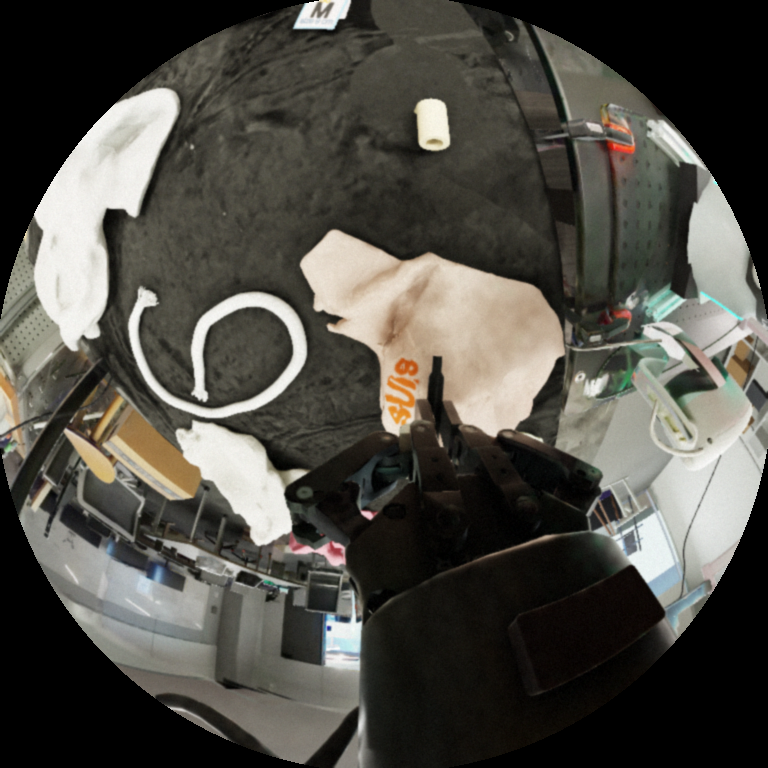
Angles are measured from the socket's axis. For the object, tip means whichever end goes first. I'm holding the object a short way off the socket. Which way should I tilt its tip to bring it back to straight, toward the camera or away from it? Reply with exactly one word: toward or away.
toward
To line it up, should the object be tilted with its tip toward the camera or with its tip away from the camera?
Tilt it 3.3° with its tip toward the camera.
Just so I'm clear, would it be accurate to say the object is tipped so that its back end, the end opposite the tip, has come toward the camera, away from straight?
Yes
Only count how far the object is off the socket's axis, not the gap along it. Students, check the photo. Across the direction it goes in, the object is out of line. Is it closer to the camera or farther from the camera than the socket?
Closer
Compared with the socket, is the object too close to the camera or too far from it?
Too close
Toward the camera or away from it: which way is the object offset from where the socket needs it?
Toward
